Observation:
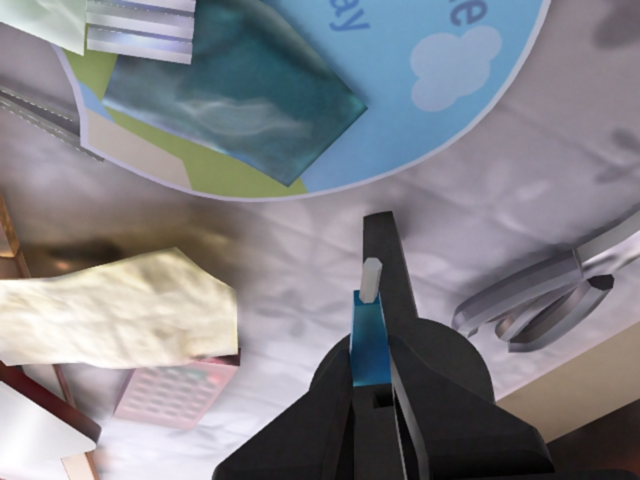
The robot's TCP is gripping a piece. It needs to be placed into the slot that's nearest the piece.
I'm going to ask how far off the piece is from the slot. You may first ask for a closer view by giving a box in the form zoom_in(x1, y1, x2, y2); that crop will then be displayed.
zoom_in(280, 260, 500, 480)
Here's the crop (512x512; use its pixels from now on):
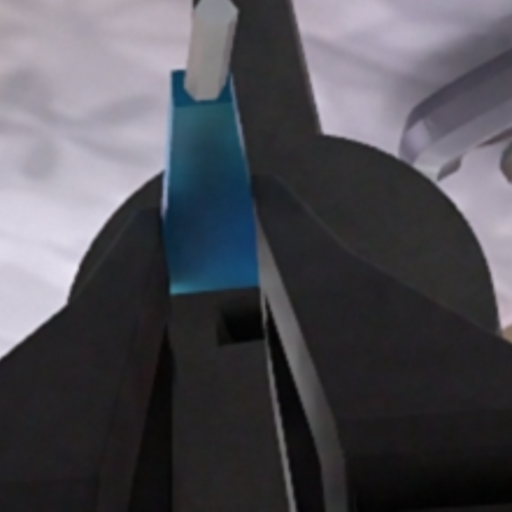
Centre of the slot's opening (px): (270,314)
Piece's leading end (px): (212,275)
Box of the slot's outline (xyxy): [213, 283, 329, 346]
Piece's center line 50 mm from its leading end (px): (203,25)
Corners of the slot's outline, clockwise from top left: (213,299), (322,283), (329,329), (217,346)
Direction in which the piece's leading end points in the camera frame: [0.08, 0.66, 0.74]
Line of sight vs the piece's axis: 30 degrees
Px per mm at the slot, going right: 7.1
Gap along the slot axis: 27.1 mm
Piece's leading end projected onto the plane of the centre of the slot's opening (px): (255,370)
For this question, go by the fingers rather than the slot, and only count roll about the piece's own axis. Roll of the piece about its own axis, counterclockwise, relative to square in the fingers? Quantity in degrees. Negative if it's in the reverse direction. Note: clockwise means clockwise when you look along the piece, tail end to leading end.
-1
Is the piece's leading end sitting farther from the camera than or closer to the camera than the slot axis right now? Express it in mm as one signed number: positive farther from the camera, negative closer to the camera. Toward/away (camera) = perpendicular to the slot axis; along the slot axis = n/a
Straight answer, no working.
-7.1
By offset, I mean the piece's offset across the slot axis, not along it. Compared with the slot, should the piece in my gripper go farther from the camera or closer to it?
It should go farther from the camera.
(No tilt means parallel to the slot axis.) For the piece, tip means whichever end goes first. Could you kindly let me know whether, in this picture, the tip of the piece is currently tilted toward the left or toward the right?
The tip is tilted toward the left.
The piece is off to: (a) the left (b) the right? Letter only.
a
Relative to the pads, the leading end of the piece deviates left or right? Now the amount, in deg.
Left, 2 degrees
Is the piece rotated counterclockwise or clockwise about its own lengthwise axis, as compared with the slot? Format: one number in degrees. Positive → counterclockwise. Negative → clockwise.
-1
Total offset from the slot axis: 8.7 mm
